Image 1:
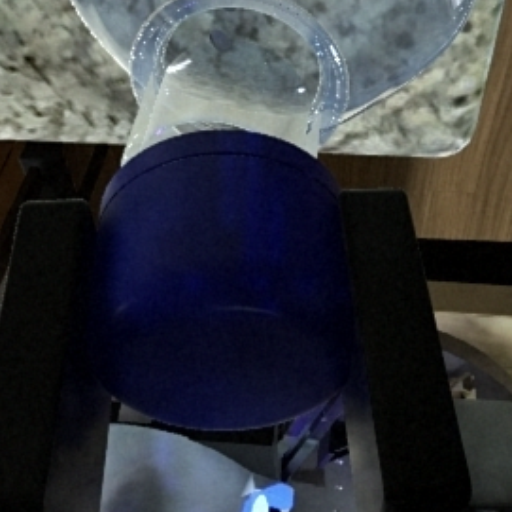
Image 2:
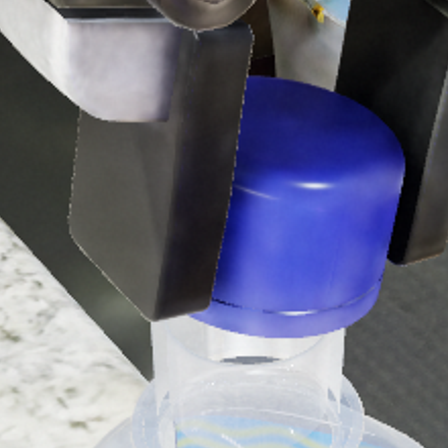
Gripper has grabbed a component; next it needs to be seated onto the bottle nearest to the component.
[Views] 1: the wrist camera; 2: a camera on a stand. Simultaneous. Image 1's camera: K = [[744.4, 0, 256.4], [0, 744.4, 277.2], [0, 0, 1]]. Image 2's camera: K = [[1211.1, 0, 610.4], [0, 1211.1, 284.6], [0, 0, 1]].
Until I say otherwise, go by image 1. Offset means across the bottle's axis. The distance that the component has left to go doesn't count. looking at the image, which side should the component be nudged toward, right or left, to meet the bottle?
left

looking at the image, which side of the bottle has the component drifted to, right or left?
right

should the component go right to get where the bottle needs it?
no

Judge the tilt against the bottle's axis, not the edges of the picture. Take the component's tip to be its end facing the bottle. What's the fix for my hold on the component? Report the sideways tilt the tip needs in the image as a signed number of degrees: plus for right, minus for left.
9°

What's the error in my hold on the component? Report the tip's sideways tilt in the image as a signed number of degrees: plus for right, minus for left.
-9°

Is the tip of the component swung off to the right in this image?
No.

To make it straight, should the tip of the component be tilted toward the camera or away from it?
The tip should be tilted 2° toward the camera.

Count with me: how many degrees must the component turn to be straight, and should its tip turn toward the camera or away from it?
2 degrees, toward the camera.
